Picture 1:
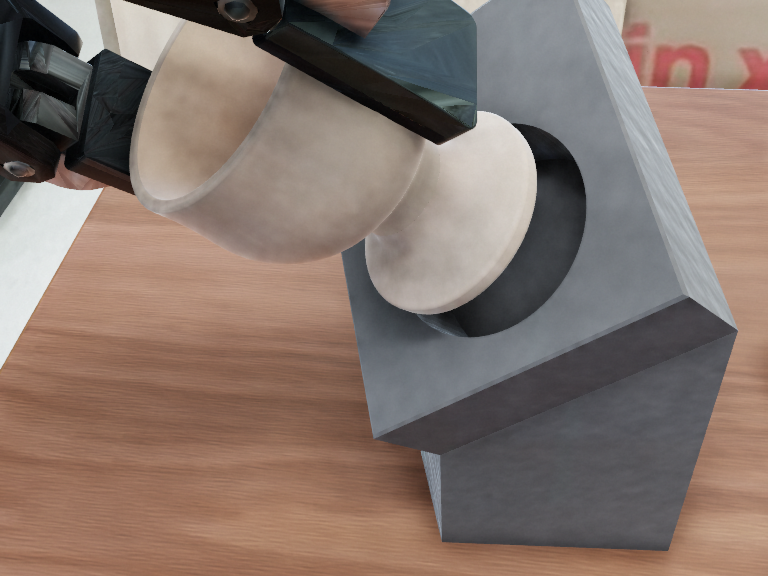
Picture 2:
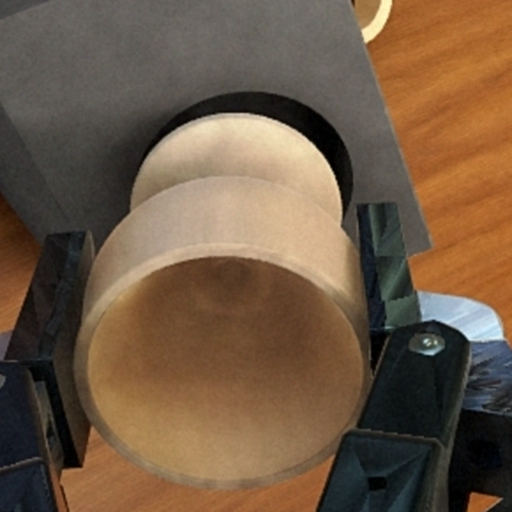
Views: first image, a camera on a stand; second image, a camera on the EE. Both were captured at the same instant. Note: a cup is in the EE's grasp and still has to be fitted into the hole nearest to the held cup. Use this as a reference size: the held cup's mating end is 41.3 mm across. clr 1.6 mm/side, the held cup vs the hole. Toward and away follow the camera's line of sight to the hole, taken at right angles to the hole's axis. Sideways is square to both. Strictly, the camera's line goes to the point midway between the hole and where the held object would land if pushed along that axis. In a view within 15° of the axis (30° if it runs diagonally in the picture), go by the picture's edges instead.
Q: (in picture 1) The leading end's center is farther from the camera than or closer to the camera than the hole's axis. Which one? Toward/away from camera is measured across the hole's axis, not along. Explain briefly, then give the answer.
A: Picture 1: leading end at [454, 216], hole at [483, 228]
Picture 2: leading end at [237, 206], hole at [246, 190]
Let g be the gap along the axis, d the offset away from picture 1's camera, and s the offset downward in picture 1
s ≈ 1.0 mm
In picture 1 it looks 6.1 mm out along the axis: 0.64 g + 0.77 d = 6.1
In picture 2 it looks 2.8 mm out along the axis: 0.52 g - 0.57 d + 0.64 s = 2.8
Solving: g = 6.7 mm, d = 2.3 mm
So: farther
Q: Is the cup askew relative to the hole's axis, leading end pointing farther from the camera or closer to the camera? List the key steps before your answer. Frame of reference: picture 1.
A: If it were straight, the cup would be seen about 41° from end-on
It's seen about 50° from end-on
Its tail end leans 50 - 41 = 9° farther from the camera, so its leading end points closer to the camera
So: closer
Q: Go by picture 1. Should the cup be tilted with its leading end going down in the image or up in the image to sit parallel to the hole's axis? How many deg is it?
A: 0°
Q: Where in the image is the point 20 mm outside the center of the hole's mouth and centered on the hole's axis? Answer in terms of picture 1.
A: [423, 192]
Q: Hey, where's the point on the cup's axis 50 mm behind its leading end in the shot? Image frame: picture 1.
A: [248, 97]
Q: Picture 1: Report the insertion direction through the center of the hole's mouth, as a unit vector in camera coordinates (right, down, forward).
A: [0.63, 0.27, 0.73]
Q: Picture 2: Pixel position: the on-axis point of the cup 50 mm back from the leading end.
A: [228, 349]
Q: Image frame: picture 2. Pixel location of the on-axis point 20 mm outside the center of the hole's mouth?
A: [256, 243]
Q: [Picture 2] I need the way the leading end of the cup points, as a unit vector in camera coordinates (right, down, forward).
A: [-0.04, -0.47, 0.88]
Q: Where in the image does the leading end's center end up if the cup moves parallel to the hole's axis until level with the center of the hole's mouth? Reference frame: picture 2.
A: [234, 189]
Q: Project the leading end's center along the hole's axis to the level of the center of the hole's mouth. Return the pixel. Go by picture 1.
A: [473, 227]
